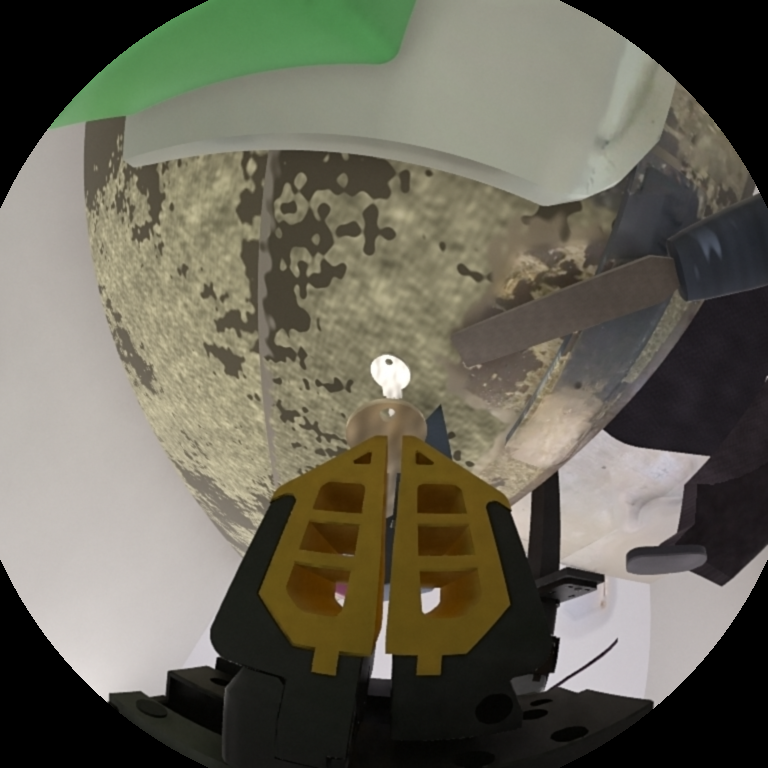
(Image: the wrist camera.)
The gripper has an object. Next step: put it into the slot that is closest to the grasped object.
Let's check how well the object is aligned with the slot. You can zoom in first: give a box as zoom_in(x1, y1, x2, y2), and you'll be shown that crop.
zoom_in(330, 470, 440, 580)
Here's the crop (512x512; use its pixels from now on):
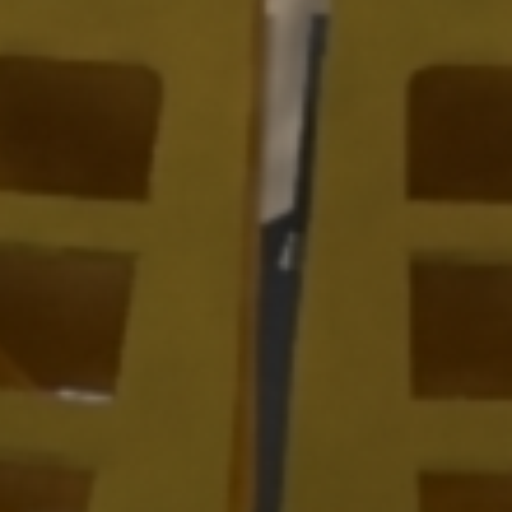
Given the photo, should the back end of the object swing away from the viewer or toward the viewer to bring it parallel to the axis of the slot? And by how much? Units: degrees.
Unclear from this view: somewhere between 22.0° toward and 8.0° away. A closer look or another angle would help.
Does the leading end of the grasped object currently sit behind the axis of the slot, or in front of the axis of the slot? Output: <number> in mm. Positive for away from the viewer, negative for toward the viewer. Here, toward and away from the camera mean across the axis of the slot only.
2.6
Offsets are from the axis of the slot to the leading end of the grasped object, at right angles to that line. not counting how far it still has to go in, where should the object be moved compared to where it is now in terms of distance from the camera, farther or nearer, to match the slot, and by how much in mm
nearer, 2.6 mm
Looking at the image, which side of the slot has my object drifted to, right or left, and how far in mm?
Left, 8.9 mm
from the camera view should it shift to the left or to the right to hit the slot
to the right
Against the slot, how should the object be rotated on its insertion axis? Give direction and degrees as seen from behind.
Clockwise 21.8°
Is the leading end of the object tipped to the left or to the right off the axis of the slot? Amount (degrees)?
Unclear from this view: somewhere between 6.0° left and 24.0° right. I'd look again from closer, or from another side.
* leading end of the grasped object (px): [248, 217]
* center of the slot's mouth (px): [339, 263]
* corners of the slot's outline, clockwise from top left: [292, 230], [399, 260], [388, 297], [278, 266]
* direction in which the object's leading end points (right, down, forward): [-0.02, 0.84, 0.54]
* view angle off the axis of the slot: 24.6°
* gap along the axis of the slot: 2.1 mm
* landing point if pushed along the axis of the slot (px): [247, 227]
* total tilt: 5.3°
